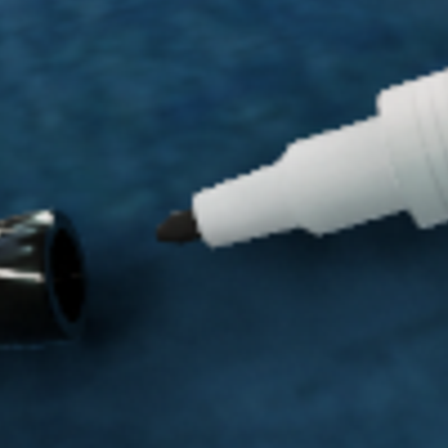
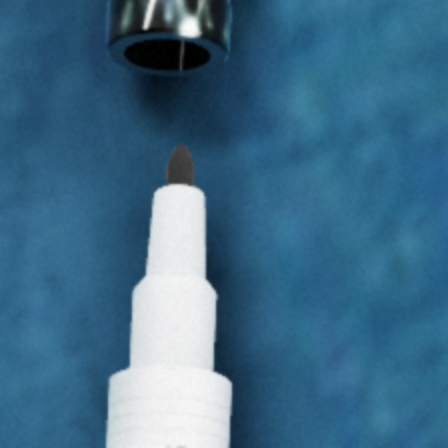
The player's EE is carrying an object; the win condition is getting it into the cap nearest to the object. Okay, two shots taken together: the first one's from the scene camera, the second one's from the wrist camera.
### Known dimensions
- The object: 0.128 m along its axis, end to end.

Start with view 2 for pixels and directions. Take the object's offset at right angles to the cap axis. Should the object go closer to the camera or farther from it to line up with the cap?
Farther
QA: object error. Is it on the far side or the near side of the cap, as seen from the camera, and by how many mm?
Near side, 2.1 mm
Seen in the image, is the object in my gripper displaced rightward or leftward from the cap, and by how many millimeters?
Rightward, 2.5 mm
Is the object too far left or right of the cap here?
right
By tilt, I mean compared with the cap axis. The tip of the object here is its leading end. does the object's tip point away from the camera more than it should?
yes
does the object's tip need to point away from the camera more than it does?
no
